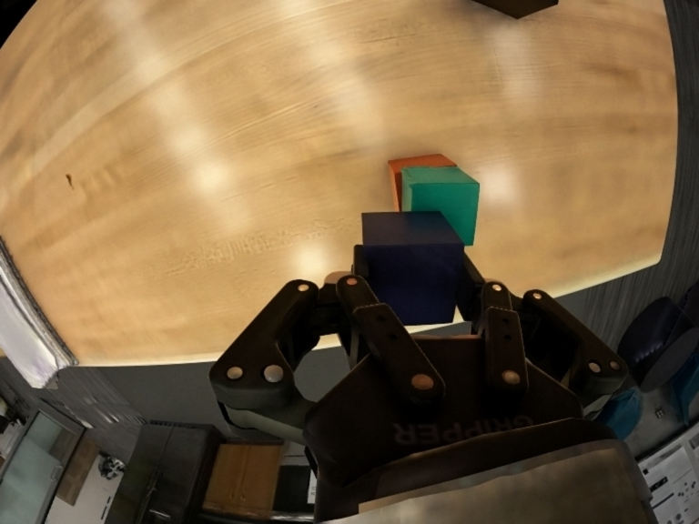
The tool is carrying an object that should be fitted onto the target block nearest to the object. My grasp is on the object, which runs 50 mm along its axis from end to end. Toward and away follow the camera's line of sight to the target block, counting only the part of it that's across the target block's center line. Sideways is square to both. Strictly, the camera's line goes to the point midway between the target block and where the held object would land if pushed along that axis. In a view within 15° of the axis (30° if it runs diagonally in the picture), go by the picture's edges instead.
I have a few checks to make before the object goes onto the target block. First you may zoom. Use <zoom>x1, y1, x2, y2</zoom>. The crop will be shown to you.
<zoom>310, 110, 540, 340</zoom>
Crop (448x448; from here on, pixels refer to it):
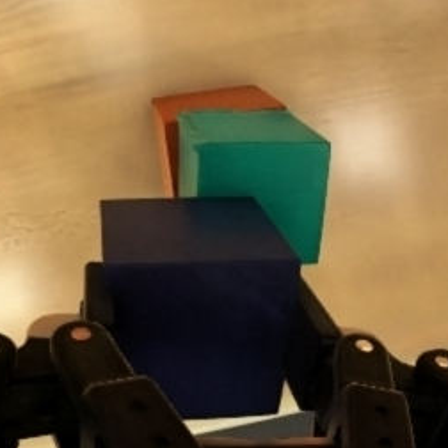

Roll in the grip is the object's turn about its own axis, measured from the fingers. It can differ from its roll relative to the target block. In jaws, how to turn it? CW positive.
+6°

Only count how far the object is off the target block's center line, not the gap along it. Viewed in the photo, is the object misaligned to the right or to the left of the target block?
Left

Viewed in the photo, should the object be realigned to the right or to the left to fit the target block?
Right

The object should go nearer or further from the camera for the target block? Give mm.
Nearer, 6.2 mm.

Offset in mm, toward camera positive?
-6.2 mm

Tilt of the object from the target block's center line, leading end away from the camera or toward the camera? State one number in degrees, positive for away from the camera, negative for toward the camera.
1

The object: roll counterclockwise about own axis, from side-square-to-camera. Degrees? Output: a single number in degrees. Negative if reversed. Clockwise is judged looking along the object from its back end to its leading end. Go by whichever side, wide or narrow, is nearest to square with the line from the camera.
-16
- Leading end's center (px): x=176, y=267
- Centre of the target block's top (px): x=260, y=207
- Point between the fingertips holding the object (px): x=190, y=292
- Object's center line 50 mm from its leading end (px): x=200, y=349
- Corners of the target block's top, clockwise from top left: x=192, y=142, x=332, y=141, x=319, y=265, x=190, y=270
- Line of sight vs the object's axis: 26°
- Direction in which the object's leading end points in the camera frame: [0.02, -0.47, 0.88]
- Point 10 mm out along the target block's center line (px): x=268, y=218
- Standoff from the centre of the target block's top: 1.9 mm
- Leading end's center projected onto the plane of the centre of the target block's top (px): x=176, y=264
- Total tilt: 1°
